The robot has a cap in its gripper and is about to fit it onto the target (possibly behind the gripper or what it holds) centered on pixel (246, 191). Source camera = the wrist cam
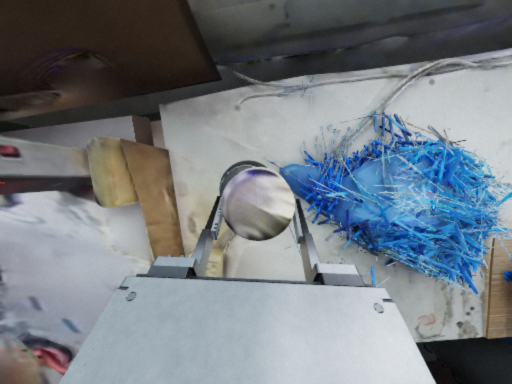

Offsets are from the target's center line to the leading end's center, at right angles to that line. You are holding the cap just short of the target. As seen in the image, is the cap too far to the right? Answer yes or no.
Yes
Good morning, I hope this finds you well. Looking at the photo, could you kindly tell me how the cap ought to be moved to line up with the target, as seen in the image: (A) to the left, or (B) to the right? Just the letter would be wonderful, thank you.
A
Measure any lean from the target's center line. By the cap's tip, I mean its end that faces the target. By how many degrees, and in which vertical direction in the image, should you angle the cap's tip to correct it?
8° down
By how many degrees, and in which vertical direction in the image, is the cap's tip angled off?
8° up
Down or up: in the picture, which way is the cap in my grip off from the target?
down
